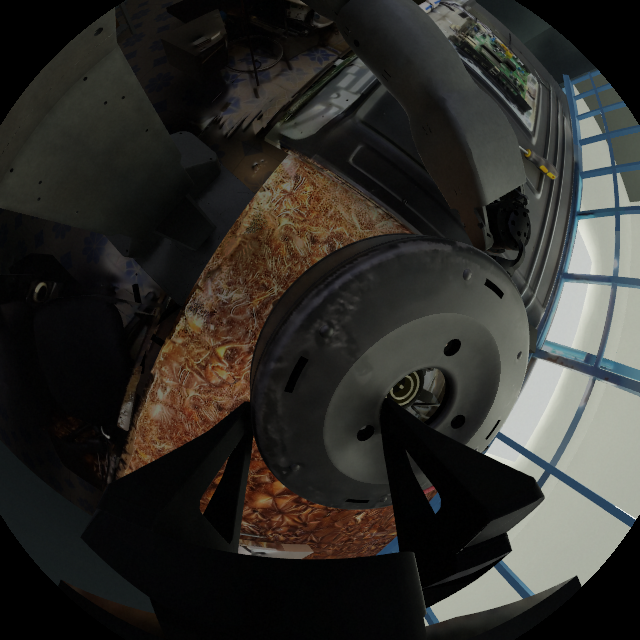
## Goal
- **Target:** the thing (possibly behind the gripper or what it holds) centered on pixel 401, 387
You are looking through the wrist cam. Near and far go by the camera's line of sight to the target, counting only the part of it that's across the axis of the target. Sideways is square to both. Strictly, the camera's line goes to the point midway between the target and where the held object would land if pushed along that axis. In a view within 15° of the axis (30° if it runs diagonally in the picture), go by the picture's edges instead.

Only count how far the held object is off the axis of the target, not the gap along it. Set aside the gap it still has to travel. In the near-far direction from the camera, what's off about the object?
It's too near the camera.
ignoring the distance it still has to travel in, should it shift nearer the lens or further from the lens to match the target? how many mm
further from the lens, 14 mm
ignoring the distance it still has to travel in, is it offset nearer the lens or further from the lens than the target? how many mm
nearer the lens, 14 mm
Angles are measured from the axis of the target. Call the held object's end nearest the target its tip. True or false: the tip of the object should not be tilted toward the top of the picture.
True
